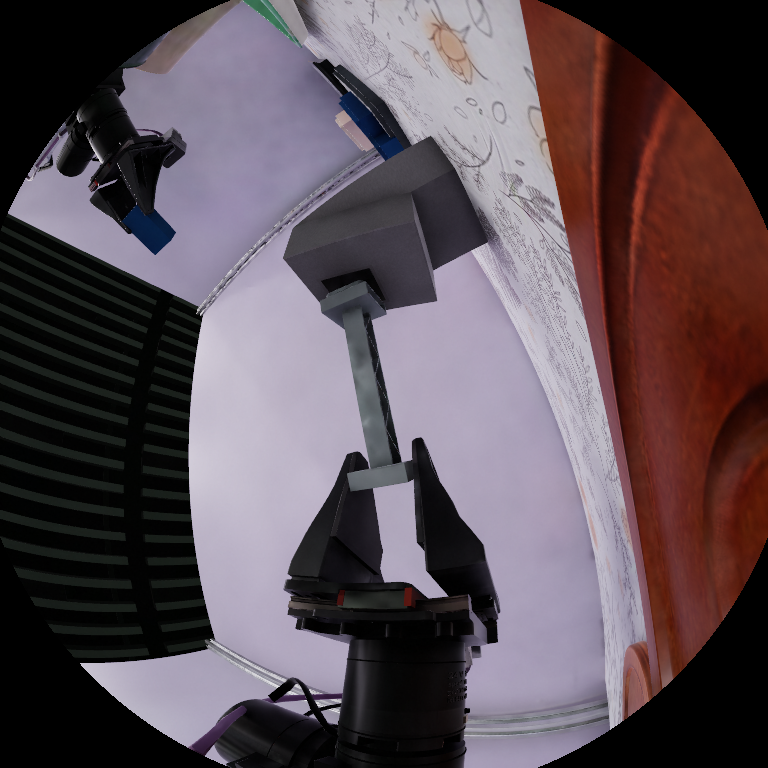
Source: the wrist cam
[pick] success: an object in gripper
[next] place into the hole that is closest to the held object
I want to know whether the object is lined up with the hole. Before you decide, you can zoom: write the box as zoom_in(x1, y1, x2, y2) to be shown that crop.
zoom_in(220, 210, 480, 470)
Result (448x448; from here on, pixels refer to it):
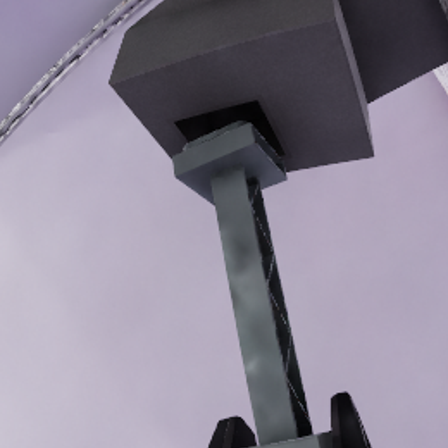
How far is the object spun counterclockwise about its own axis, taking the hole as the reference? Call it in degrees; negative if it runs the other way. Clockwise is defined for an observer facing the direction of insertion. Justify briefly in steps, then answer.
Across its leading end, its midline runs from (197, 160) to (259, 134)
Matched to the hole, that would run from (196, 159) to (260, 136)
So it's rolled about 4° counterclockwise
Final answer: 4
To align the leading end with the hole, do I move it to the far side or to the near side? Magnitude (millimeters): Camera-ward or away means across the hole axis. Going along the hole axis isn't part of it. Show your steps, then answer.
Leading end at (228, 147), hole at (231, 138)
Gap along the axis ≈ 5.3 mm
Pushed straight in, it lands at (228, 137)
Its miss has a component of 0.7 px to the near side
Scale that way ≈ 1.65 px/mm
Offset = 0.7 / 1.65 = 0.4 mm
Final answer: Far side, 0.4 mm
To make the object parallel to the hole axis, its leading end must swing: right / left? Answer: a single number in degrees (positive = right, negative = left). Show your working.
Leading end at (228, 147)
50 mm back along its center line: (250, 267)
If it were straight, that would be at (220, 264)
The difference has a component of 31.3 px right
At about 2.96 px/mm, that's 31.3 / 2.96 = 10.6 mm
Its rear end leans asin(10.6 / 50) = 12° that way, so its leading end points left
Final answer: 12
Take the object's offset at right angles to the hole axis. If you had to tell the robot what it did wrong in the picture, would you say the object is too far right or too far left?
I'd say it's too far left.
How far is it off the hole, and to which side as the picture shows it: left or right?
1.1 mm to the left
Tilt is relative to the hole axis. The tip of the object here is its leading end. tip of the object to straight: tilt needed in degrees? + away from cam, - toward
+4°
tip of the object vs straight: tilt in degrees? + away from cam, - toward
-4°
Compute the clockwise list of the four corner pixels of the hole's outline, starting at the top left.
(173, 121), (257, 99), (285, 155), (210, 171)
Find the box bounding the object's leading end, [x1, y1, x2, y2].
[179, 117, 273, 174]
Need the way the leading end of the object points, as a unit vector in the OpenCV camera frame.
[-0.20, -0.94, 0.27]
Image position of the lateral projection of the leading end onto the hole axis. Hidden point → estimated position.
(230, 148)
